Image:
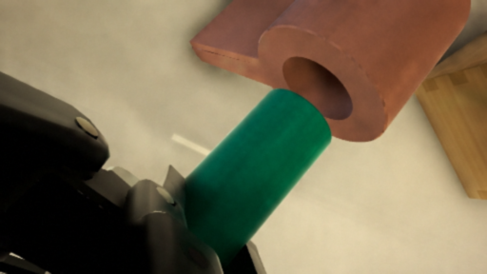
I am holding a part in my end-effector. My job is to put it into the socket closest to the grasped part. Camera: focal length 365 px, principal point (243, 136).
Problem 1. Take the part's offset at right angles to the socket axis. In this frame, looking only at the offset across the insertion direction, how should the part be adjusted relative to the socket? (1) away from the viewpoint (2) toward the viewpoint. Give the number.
1
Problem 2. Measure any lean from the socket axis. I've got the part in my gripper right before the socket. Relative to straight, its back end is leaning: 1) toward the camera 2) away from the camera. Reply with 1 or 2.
1
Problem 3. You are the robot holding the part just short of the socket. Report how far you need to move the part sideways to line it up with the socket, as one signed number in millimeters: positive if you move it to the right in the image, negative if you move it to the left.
-2.2 mm
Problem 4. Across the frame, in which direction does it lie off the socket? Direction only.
right
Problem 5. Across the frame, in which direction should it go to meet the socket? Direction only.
left
